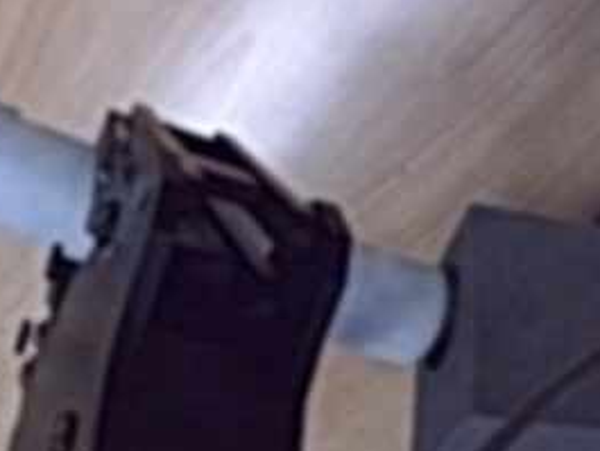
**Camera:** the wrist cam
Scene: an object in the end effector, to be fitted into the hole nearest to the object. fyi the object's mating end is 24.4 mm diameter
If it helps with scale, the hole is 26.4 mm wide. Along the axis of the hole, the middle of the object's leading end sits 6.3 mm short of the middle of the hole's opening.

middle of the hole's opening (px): (441, 317)
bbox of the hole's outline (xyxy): [424, 263, 460, 372]
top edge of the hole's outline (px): (452, 263)
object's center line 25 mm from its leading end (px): (325, 285)
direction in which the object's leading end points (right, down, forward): [0.92, 0.36, 0.15]
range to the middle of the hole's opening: 19.6 cm
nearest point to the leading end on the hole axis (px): (416, 313)
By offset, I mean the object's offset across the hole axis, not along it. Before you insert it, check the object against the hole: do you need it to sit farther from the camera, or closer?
Farther
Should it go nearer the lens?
No
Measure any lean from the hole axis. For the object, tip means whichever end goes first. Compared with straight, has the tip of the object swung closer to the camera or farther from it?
farther
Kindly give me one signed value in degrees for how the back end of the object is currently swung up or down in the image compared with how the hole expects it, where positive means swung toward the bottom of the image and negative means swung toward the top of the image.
-6°
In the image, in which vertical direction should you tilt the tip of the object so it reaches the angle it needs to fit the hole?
Up
